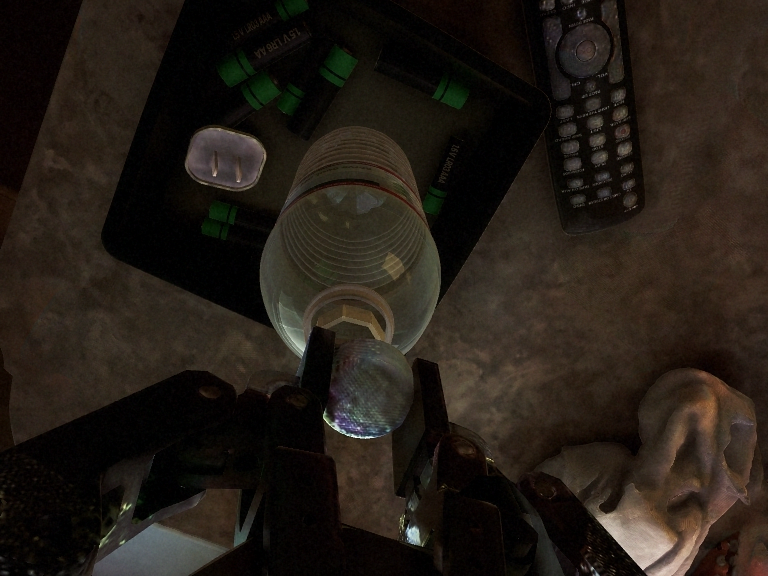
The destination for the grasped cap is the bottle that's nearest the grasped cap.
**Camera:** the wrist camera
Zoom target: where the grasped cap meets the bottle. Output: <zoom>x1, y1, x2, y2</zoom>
<zoom>260, 270, 450, 460</zoom>
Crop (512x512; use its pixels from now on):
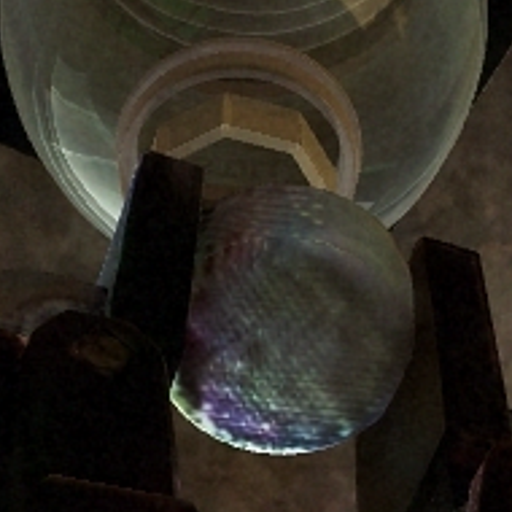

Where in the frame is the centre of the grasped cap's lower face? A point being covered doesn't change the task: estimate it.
(284, 294)

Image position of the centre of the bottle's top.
(235, 215)

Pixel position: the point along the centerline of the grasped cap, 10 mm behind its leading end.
(282, 349)

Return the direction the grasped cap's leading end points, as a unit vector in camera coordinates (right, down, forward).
[-0.01, -0.42, 0.91]

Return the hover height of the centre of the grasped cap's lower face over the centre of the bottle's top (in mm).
5.1 mm

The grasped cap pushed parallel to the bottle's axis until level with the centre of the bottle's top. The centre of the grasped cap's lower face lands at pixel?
(284, 269)

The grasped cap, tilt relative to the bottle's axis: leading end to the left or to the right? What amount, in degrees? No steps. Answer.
right, 1.2 degrees

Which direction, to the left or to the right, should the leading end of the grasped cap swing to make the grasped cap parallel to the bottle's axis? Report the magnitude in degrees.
left, 1.2 degrees

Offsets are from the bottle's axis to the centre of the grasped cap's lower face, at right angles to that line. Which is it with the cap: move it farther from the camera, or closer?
Move it closer to the camera, 6.5 mm.

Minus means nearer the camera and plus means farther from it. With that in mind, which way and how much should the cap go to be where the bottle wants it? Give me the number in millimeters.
-6.5 mm
